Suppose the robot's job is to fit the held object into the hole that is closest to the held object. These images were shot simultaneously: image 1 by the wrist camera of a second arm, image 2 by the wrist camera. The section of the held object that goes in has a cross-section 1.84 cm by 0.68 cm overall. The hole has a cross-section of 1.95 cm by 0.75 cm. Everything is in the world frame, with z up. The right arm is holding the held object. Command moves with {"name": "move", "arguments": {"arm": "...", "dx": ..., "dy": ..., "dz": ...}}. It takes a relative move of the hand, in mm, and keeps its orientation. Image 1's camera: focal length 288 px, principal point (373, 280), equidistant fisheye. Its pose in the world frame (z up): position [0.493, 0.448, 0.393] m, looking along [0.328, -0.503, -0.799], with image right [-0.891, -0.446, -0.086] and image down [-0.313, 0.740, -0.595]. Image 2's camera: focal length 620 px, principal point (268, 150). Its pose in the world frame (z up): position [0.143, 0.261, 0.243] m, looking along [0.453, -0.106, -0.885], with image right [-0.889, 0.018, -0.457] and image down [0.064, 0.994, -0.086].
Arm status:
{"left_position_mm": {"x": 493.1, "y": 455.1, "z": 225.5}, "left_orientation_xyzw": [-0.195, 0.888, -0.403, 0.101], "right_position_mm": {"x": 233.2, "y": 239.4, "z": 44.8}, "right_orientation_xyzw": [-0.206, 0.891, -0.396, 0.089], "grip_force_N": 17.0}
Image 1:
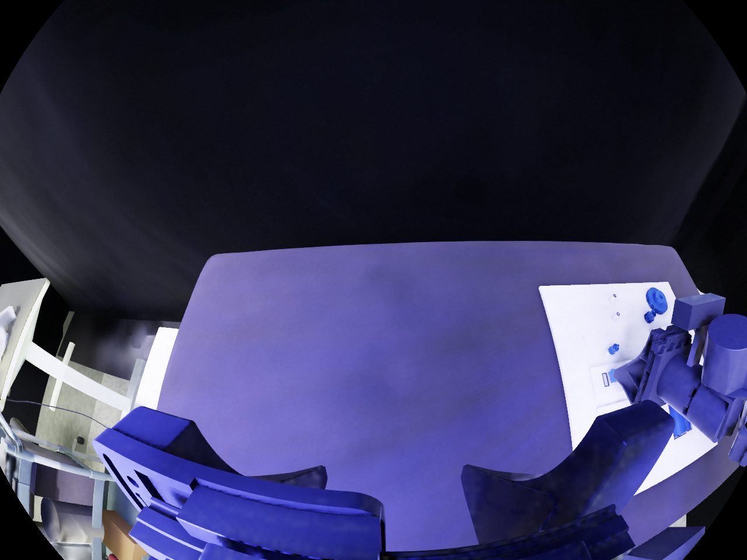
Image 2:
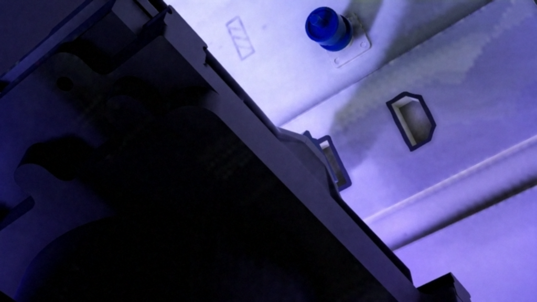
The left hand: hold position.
{"name": "move", "arguments": {"arm": "left", "dx": 0.0, "dy": 0.0, "dz": 0.0}}
